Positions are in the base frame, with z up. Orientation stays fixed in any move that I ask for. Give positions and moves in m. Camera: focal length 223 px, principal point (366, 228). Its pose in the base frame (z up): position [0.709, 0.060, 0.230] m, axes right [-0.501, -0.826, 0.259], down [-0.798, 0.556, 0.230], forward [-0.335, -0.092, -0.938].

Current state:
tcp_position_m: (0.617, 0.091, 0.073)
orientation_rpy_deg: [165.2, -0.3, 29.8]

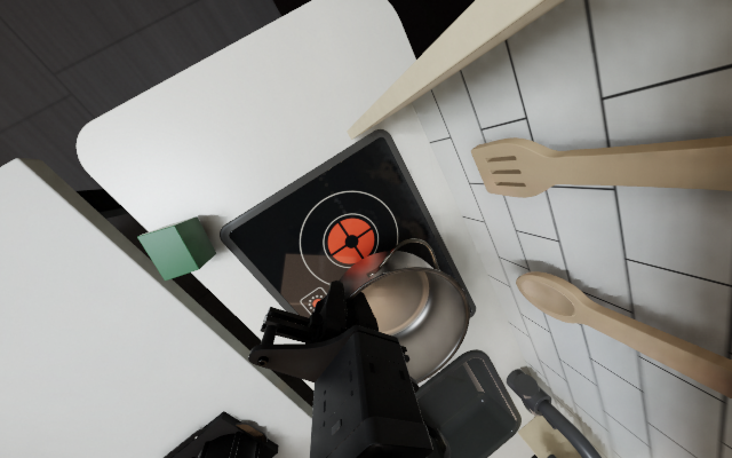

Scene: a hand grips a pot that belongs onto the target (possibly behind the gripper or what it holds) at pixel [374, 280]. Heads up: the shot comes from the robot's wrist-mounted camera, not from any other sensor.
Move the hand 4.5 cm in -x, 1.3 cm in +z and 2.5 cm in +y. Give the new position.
(0.572, 0.116, 0.086)
